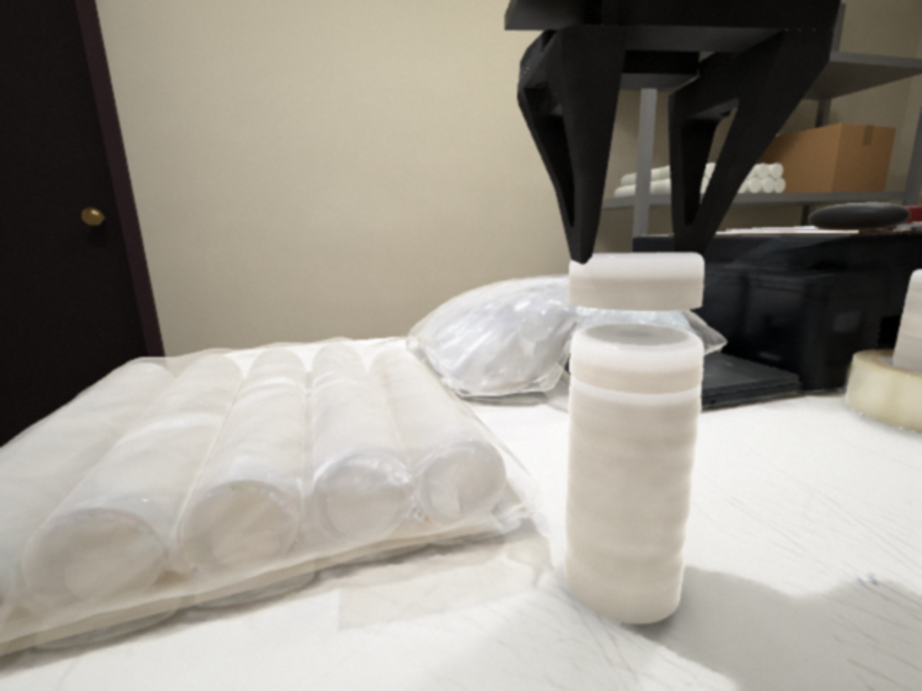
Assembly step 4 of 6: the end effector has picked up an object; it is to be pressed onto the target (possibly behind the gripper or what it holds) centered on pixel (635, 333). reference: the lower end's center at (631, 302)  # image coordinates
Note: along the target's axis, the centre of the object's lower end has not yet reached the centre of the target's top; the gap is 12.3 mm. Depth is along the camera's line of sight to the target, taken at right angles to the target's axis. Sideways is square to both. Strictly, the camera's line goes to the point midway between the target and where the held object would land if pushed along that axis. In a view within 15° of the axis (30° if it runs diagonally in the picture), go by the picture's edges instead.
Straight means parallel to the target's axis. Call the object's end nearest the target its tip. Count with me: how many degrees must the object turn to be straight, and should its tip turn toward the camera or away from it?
2.6 degrees, away from the camera.

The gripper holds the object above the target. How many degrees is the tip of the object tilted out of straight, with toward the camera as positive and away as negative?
+2.6°

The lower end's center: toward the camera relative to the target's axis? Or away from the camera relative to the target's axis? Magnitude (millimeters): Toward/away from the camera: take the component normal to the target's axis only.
Can't tell exactly from this view: probably between 1.0 mm away and 14.0 mm away. I'd look again from closer, or from another side.

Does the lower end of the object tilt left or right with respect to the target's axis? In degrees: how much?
Left, 0.3°
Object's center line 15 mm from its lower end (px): (633, 267)
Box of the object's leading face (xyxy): [567, 296, 701, 311]
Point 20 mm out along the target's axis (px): (638, 286)
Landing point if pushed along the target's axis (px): (629, 331)
